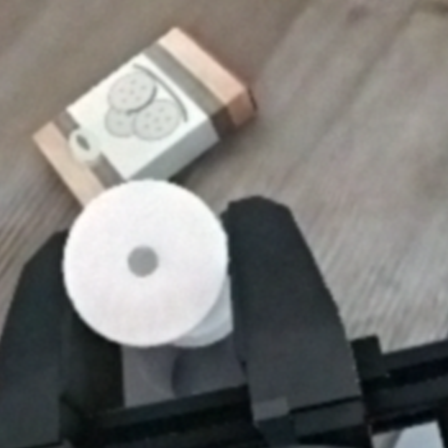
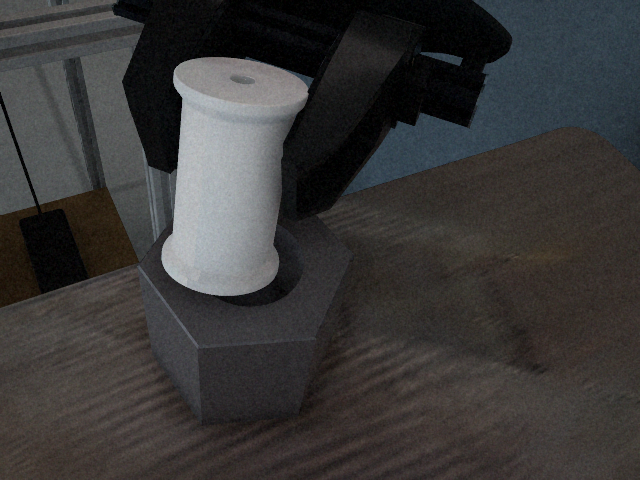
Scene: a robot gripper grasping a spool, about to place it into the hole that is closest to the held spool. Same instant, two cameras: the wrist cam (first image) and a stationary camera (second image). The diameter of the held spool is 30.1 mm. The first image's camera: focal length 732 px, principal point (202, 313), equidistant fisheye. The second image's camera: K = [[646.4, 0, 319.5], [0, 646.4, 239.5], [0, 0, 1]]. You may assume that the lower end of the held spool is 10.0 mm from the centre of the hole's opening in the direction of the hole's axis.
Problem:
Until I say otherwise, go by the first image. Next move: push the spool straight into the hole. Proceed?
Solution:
Not yet. Tilt the spool's tail end 6° left and 19° up in the image, pivoting on its bottom. Shift the spool 2 mm left and 11 mm down in the image. Then push it straight in.
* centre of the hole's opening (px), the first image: (193, 341)
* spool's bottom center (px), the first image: (190, 284)
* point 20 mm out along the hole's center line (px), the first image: (167, 312)
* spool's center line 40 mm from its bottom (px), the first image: (153, 267)
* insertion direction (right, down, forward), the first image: [0.28, 0.36, 0.89]
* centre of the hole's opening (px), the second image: (249, 259)
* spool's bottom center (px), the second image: (220, 260)
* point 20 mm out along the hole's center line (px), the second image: (252, 213)
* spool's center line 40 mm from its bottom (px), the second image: (238, 117)
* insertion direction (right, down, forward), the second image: [-0.12, 0.61, 0.78]
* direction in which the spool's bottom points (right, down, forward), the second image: [-0.18, 0.84, 0.52]
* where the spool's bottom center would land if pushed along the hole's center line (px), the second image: (220, 282)
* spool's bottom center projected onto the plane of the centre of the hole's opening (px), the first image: (202, 300)
